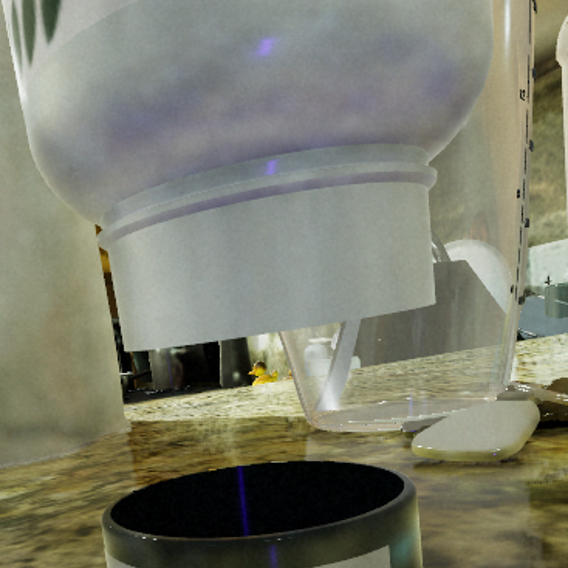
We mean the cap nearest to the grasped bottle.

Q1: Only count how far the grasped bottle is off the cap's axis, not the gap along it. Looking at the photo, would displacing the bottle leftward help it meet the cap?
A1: Yes
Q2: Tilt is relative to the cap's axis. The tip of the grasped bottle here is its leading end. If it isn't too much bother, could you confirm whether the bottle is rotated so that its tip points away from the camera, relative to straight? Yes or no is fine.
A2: Yes
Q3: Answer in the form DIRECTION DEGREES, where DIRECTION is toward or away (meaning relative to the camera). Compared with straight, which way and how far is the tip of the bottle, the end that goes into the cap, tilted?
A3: away 3.0
